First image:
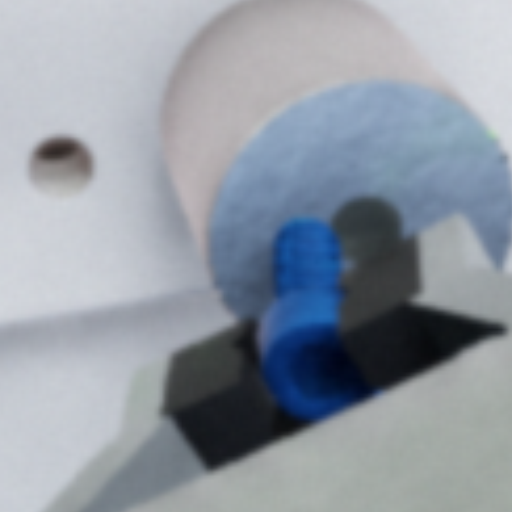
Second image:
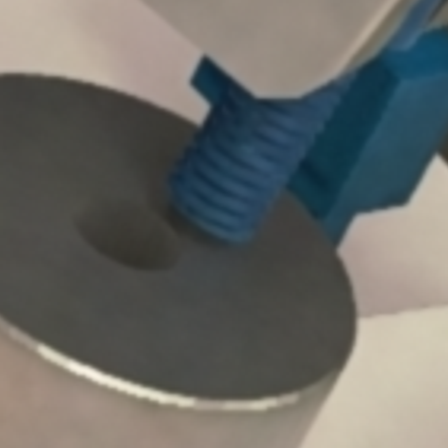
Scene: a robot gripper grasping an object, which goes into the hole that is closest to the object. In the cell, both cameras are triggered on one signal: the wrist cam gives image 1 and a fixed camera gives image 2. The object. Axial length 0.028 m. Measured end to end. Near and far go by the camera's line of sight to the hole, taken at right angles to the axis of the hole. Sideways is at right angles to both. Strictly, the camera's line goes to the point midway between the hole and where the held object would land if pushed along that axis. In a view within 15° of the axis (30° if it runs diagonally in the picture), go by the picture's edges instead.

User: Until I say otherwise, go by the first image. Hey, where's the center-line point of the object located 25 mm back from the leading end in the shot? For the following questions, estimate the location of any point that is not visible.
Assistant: [320, 359]
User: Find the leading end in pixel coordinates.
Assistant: [306, 246]
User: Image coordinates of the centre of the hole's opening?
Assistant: [365, 230]
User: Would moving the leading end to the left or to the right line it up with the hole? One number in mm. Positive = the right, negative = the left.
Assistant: 7
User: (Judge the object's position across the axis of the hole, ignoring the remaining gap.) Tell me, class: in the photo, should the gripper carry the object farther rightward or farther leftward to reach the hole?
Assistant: It should carry it farther rightward.
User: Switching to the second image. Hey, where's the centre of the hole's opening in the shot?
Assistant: [128, 232]
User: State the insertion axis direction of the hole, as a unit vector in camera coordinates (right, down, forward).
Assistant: [-0.45, 0.76, 0.46]
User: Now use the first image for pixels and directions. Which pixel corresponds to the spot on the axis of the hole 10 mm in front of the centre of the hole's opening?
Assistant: [388, 265]
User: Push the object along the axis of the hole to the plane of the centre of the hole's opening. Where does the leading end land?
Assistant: [304, 242]
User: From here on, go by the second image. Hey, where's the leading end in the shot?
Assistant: [206, 211]
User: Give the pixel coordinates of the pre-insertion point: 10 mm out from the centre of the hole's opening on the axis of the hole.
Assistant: [180, 132]
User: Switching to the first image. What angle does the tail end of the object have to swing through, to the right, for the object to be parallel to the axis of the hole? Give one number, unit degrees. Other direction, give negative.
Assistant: 10
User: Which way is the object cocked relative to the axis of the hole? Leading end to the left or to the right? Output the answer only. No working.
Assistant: Right
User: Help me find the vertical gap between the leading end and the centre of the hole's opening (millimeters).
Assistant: 1 mm
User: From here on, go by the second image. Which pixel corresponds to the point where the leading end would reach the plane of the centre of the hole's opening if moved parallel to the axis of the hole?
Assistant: [200, 222]
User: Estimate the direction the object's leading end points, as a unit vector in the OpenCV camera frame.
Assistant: [-0.53, 0.79, 0.31]
